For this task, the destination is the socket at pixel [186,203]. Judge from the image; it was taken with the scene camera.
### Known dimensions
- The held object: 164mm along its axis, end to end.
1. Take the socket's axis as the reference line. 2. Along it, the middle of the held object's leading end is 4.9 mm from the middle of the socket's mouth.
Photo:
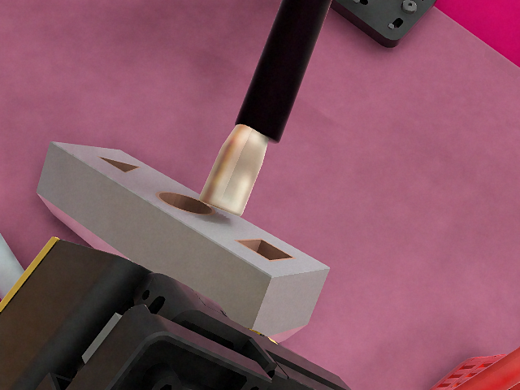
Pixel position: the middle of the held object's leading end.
[219, 209]
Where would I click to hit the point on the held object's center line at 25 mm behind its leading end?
[237, 162]
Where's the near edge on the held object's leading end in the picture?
[220, 209]
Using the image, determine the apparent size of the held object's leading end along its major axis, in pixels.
46 px
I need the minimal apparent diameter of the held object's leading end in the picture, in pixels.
0 px
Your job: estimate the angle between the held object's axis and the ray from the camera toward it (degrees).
90 degrees
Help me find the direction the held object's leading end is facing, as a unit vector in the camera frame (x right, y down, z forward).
[-0.36, 0.93, -0.05]
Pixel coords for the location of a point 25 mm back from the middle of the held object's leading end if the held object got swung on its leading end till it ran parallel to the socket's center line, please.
[235, 162]
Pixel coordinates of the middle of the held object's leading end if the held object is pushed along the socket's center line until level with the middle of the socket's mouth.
[216, 218]
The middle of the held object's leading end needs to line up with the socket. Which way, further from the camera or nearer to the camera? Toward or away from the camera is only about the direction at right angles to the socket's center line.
Further
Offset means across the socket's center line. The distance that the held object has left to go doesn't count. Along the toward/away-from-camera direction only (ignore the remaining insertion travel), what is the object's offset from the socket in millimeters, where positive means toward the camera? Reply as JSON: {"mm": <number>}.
{"mm": 9.7}
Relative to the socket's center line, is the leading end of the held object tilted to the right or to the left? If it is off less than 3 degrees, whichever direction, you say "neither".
neither
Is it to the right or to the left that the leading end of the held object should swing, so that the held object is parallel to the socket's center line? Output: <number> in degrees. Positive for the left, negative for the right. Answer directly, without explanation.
-2
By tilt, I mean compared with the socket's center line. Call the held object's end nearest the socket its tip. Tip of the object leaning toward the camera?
Yes
